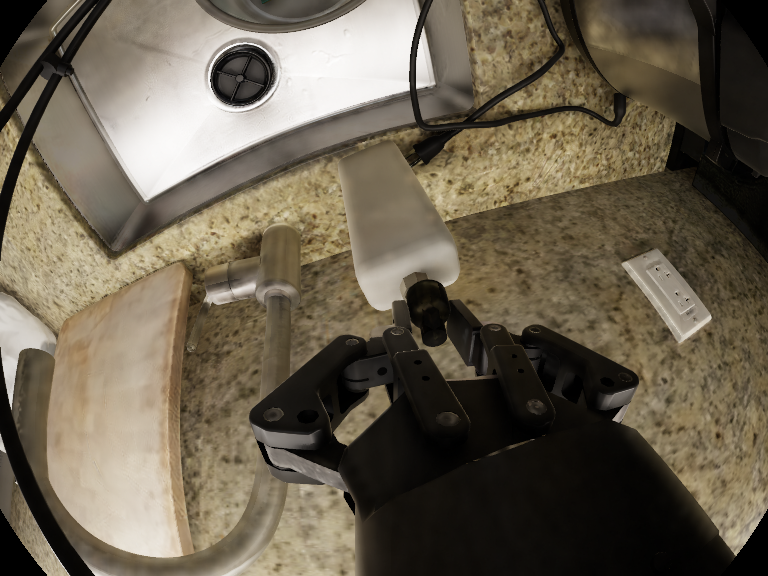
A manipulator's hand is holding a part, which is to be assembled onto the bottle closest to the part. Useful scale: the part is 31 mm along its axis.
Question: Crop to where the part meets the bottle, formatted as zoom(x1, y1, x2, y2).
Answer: zoom(360, 250, 460, 350)
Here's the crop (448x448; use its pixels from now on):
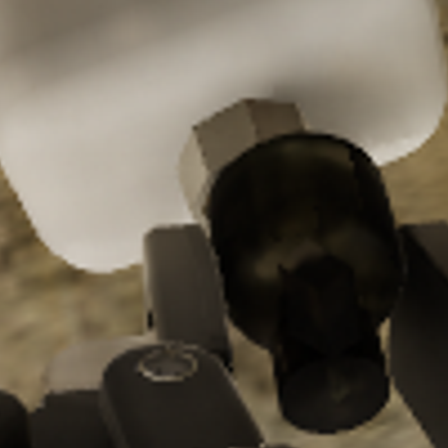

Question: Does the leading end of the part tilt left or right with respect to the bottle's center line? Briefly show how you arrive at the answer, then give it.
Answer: Leading end at (296, 205)
30 mm back along its center line: (334, 395)
If it were straight, that would be at (365, 399)
The difference has a component of 28.1 px left
At about 8.81 px/mm, that's 28.1 / 8.81 = 3.2 mm
Its rear end leans asin(3.2 / 30) = 6° that way, so its leading end points right
Answer: Right

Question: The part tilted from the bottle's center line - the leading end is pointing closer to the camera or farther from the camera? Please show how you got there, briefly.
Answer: If it were straight, the part would be seen about 52° from end-on
It's seen about 47° from end-on
Its rear end leans 52 - 47 = 5° closer to the camera, so its leading end points farther from the camera
Answer: Farther

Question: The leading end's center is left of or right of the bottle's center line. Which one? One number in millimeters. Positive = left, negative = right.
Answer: -3.9

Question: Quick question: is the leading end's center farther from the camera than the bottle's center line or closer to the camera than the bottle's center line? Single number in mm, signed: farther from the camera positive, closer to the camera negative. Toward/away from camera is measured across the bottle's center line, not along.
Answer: -3.9
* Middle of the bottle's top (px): (262, 198)
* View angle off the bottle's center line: 51°
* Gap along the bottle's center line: 6.2 mm
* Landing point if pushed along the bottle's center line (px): (283, 170)
